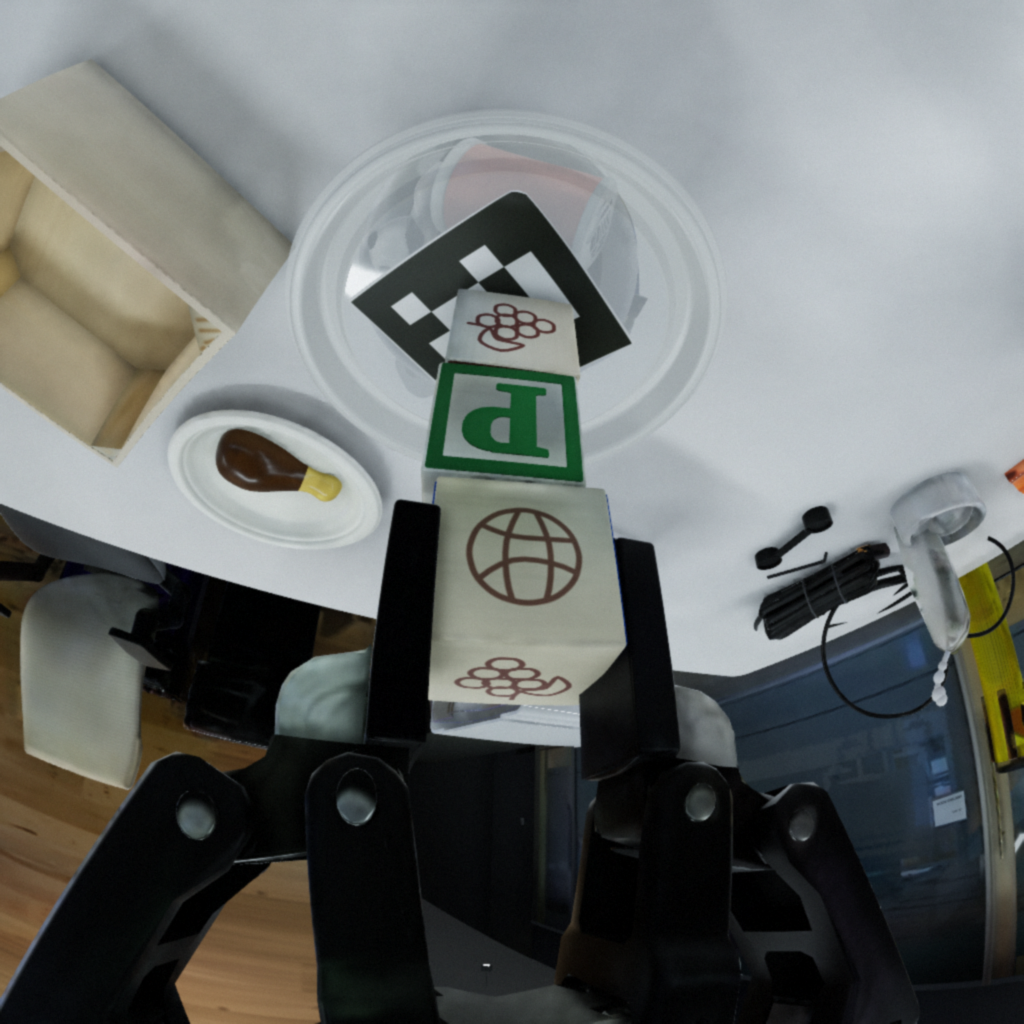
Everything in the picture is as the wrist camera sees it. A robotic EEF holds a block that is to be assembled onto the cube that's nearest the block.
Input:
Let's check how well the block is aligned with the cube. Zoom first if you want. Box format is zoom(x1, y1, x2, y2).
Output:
zoom(340, 420, 670, 750)
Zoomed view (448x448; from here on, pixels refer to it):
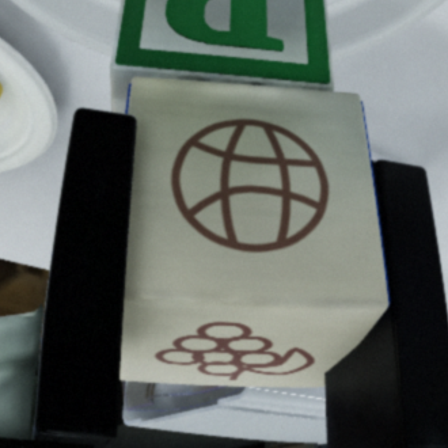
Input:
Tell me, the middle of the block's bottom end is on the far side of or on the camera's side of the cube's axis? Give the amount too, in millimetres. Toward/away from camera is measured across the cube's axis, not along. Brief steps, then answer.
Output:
Leading end at [234, 152], cube at [212, 138]
Gap along the axis ≈ 3.3 mm
Pushed straight on, it lands at [235, 132]
Its miss has a component of 6.7 px towards the camera
Scale that way ≈ 3.72 px/mm
Offset = 6.7 / 3.72 = 1.8 mm
Answer: camera's side, 1.8 mm
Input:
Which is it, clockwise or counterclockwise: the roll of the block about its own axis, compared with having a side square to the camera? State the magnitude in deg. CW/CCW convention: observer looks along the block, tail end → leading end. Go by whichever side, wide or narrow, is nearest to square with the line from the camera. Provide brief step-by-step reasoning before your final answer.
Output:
Across its leading end, its midline runs from [130, 144] to [336, 158]
Square to the camera, that would run from [130, 152] to [338, 151]
So it's rolled about 7° clockwise
Answer: clockwise, 7°
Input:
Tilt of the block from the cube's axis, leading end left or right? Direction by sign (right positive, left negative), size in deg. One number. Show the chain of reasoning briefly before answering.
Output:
Leading end at [234, 152]
20 mm back along its center line: [235, 281]
If it were straight, that would be at [231, 286]
The difference has a component of 3.0 px right
At about 7.95 px/mm, that's 3.0 / 7.95 = 0.4 mm
Its tail end leans asin(0.4 / 20) = 1° that way, so its leading end points left
Answer: -1
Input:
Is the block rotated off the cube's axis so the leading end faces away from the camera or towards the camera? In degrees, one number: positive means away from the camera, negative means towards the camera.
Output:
5
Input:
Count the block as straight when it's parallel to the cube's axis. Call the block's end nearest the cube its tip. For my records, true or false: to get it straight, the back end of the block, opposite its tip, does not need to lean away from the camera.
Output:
False
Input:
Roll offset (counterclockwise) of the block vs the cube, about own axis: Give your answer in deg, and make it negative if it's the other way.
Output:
1
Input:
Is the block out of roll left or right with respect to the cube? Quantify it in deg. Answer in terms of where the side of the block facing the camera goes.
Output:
left, 1°
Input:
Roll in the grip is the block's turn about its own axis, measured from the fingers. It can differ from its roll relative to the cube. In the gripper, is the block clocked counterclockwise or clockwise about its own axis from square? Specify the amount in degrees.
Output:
counterclockwise, 8°
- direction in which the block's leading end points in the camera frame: [0.00, -0.78, 0.62]
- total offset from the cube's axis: 3.7 mm
